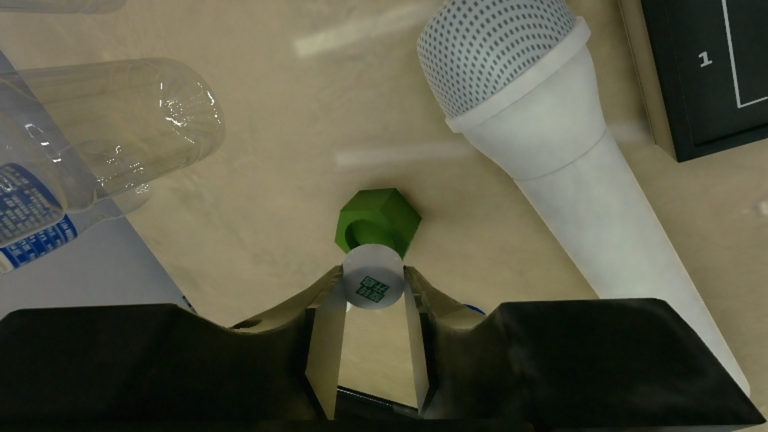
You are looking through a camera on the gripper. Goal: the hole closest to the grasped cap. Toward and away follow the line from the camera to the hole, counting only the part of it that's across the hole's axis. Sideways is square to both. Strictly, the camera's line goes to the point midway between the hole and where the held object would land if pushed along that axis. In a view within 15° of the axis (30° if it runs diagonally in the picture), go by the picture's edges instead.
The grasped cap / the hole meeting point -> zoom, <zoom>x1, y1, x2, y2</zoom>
<zoom>300, 160, 470, 330</zoom>
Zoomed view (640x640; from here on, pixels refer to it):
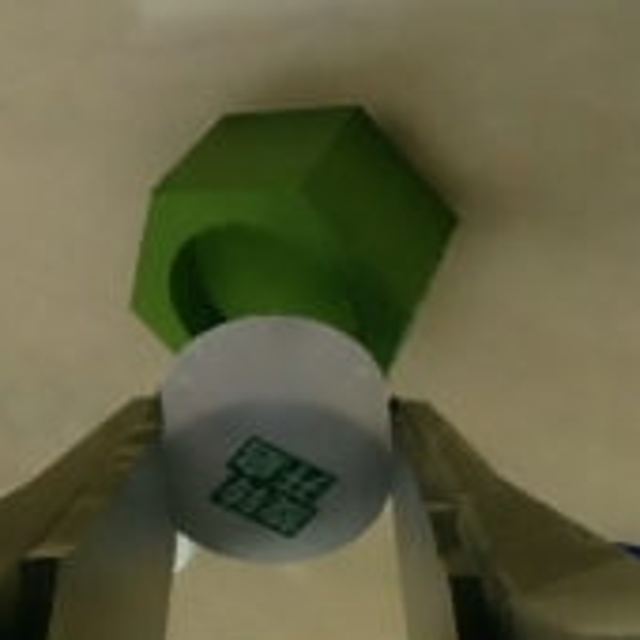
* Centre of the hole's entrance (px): [260, 310]
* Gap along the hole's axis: 21.1 mm
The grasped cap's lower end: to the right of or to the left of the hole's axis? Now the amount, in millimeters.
Right, 8.7 mm
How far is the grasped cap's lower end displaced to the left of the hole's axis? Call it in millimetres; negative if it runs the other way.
-8.7
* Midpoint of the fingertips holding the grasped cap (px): [272, 387]
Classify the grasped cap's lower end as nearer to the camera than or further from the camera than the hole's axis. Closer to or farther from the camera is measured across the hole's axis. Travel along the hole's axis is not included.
Nearer
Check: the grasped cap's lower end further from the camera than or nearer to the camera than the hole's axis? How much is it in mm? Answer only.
Nearer, 8.1 mm
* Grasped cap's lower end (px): [273, 402]
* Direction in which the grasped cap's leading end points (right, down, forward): [-0.02, -0.55, 0.84]
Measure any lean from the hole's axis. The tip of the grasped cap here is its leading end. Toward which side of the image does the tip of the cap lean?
Left
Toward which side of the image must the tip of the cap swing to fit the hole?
Right
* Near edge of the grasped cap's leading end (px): [319, 320]
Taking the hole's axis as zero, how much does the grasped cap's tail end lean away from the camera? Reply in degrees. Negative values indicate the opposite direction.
-11
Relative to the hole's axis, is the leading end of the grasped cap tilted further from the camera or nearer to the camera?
Further
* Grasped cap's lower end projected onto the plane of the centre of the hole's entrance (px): [329, 309]
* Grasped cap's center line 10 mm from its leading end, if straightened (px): [242, 453]
